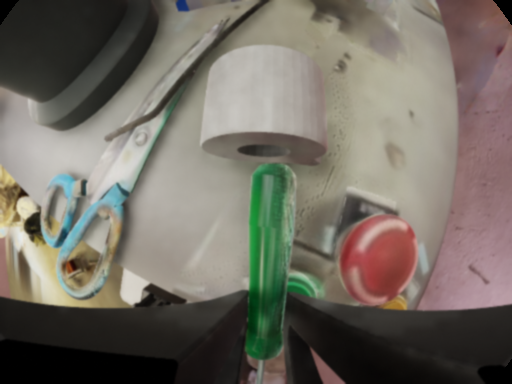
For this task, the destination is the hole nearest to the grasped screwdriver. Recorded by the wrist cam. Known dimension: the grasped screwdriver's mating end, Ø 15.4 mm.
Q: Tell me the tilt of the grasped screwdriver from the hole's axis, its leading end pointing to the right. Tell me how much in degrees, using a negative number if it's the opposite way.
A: 0
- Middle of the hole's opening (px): (263, 151)
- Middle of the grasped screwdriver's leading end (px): (274, 164)
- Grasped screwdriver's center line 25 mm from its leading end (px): (270, 238)
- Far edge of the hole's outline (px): (264, 156)
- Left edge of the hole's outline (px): (237, 150)
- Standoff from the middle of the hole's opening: 5 mm
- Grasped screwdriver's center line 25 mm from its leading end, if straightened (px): (271, 238)
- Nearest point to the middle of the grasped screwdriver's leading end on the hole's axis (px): (263, 164)
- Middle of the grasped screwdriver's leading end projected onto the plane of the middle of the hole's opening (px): (274, 151)
